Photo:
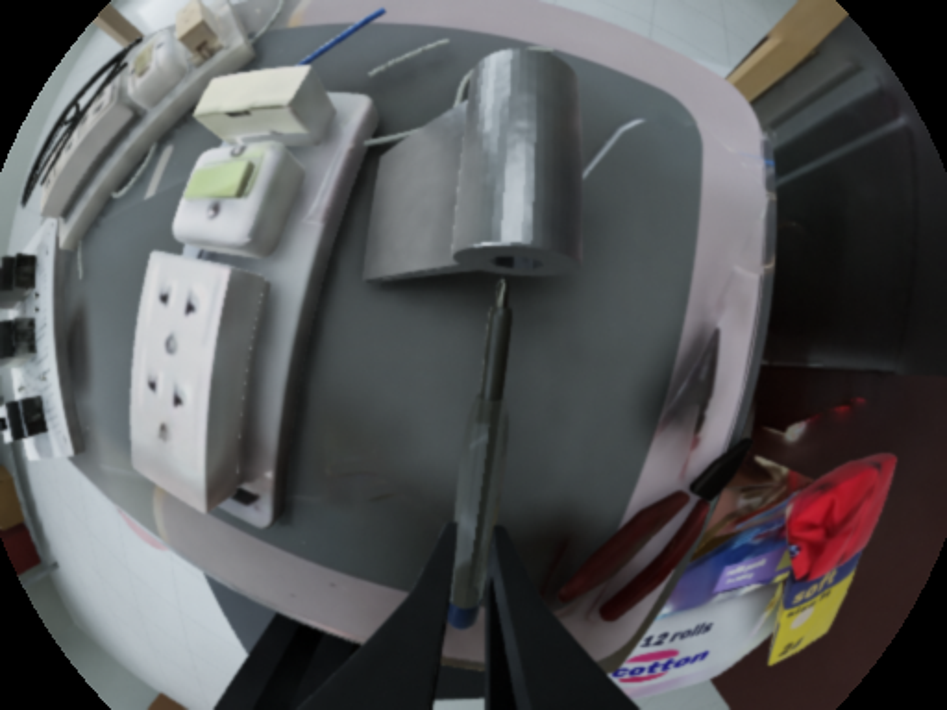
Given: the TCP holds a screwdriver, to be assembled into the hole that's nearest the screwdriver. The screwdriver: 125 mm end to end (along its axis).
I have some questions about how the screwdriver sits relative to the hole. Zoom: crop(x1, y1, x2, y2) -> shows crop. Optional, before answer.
crop(410, 220, 670, 480)
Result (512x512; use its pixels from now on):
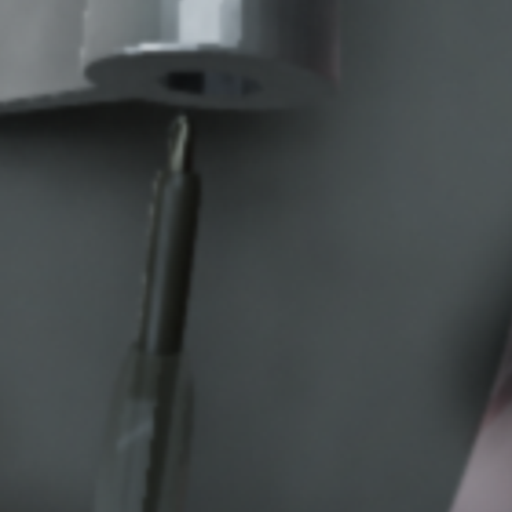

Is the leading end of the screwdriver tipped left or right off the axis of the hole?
right

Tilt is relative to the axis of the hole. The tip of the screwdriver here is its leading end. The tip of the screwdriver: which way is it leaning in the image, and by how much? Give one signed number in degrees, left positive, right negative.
-2°

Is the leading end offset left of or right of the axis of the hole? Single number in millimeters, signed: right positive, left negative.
-2.5

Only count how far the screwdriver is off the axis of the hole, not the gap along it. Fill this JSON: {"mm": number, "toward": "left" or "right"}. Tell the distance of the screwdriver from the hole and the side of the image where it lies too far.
{"mm": 2.5, "toward": "left"}

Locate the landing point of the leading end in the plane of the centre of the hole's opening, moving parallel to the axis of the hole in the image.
(189, 72)

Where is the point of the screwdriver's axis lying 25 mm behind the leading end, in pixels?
(164, 309)

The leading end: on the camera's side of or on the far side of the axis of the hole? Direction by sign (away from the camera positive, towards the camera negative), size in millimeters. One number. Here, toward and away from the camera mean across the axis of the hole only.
-5.6

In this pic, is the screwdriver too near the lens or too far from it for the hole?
Too near

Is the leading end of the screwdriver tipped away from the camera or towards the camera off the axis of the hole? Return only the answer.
towards

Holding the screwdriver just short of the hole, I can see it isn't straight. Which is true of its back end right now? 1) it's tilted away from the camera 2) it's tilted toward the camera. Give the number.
1

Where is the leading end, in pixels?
(187, 103)

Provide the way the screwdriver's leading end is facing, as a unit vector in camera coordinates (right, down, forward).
[0.10, -0.97, -0.24]
